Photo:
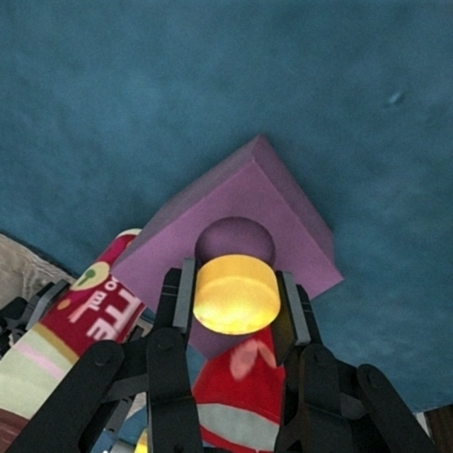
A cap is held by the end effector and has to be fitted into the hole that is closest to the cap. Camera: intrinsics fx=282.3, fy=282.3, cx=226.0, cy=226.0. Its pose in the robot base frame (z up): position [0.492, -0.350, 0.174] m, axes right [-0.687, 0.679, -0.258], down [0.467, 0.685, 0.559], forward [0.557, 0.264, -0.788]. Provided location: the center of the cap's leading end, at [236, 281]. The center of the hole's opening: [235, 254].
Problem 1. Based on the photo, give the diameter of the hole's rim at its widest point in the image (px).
82 px
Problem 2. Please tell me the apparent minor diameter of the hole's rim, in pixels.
72 px
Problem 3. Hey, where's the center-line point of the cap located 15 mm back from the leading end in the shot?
[237, 307]
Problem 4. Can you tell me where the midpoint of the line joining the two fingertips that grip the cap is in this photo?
[234, 285]
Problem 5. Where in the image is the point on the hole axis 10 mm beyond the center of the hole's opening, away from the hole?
[236, 264]
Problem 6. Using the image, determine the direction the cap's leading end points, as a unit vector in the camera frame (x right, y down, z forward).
[-0.01, -0.60, 0.80]
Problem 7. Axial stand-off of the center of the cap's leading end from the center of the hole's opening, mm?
19.5 mm
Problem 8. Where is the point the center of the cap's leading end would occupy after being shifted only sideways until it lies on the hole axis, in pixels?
[237, 274]
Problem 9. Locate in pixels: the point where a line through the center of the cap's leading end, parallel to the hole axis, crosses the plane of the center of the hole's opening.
[234, 261]
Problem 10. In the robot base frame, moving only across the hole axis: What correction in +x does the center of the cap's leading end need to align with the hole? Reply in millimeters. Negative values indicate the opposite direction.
-3.0
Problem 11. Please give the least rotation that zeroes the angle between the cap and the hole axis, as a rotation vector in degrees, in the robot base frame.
[9, -10, 4]
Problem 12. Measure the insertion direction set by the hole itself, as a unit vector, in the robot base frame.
[0.35, -0.04, -0.94]
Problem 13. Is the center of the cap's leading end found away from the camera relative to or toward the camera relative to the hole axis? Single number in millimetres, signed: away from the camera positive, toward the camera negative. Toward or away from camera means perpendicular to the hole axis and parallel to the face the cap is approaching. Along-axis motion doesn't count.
3.9
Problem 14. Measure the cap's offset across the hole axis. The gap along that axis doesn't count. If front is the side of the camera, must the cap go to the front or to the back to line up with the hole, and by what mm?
To the front, 3.9 mm.
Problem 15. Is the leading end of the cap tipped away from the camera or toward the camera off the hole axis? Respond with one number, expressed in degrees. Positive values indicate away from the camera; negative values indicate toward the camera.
-14
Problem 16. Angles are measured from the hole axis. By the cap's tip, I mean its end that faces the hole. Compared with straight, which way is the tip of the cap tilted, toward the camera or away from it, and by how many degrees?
Toward the camera, 14°
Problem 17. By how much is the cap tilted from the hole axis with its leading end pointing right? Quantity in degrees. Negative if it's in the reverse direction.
2
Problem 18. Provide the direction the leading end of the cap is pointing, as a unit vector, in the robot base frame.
[0.17, -0.21, -0.96]
